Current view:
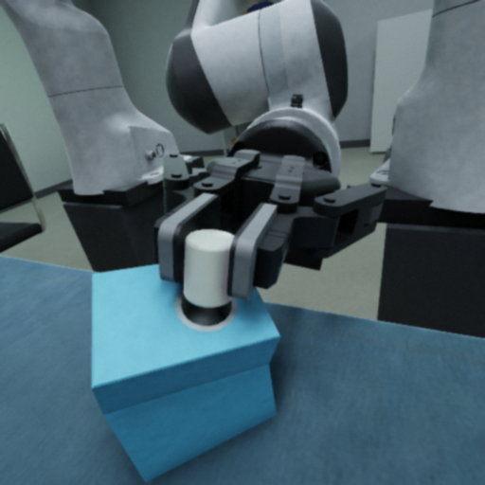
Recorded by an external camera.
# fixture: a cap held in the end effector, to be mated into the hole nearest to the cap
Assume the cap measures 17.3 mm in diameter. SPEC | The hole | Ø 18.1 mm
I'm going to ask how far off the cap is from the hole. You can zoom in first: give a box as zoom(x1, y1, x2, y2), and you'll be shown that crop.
zoom(140, 230, 280, 370)
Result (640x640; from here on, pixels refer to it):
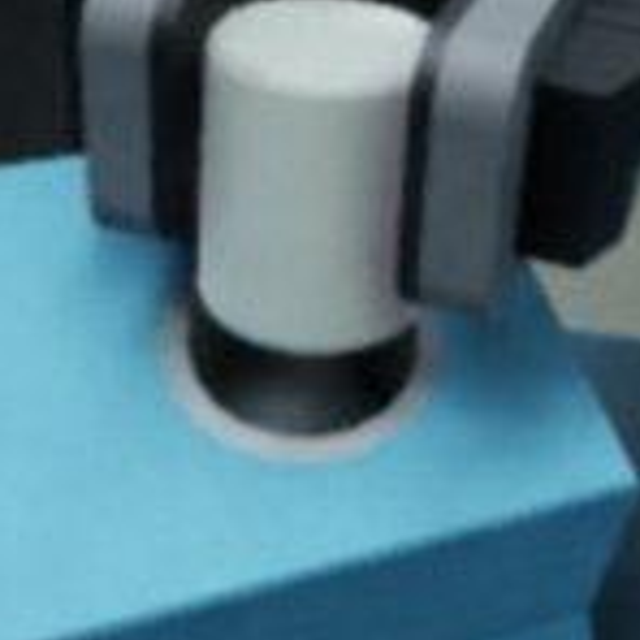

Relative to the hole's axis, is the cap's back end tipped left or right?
left

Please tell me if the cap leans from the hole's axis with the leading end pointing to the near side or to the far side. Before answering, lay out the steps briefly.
If it were straight, the cap would be seen about 39° from end-on
It's seen about 57° from end-on
Its back end leans 57 - 39 = 18° to the far side, so its leading end points to the near side
Answer: near side

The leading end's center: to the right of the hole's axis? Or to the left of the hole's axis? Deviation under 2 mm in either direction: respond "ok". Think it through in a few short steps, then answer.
Leading end at (313, 293), hole at (304, 337)
Gap along the axis ≈ 5.1 mm
Pushed straight in, it lands at (309, 334)
Its miss has a component of 4.3 px right
Scale that way ≈ 12.62 px/mm
Offset = 4.3 / 12.62 = 0.3 mm
Answer: ok
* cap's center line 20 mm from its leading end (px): (329, 54)
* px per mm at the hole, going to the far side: 10.3
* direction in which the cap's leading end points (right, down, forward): [-0.10, 0.92, 0.37]
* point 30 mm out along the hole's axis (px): (335, 54)
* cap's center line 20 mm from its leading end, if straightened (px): (334, 106)
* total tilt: 19 degrees
